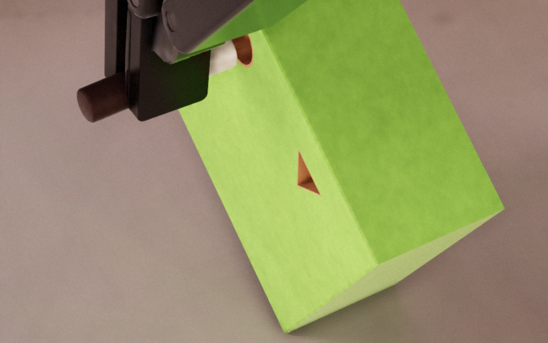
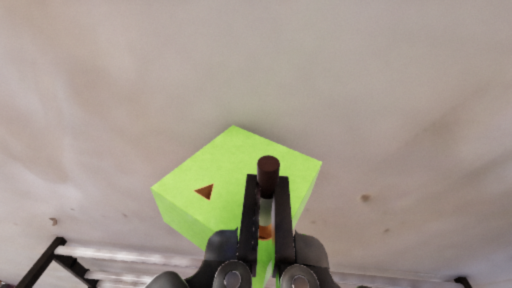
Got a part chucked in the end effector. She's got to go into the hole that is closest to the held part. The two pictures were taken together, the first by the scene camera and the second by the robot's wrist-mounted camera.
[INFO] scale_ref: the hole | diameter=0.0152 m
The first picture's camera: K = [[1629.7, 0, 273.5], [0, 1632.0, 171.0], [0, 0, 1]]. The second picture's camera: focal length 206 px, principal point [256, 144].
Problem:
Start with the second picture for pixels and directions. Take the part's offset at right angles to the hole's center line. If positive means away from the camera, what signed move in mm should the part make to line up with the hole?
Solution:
-2.9 mm
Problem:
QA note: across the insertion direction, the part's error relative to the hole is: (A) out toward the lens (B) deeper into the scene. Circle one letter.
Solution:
B
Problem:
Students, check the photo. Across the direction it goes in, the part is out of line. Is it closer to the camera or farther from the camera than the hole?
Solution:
Farther
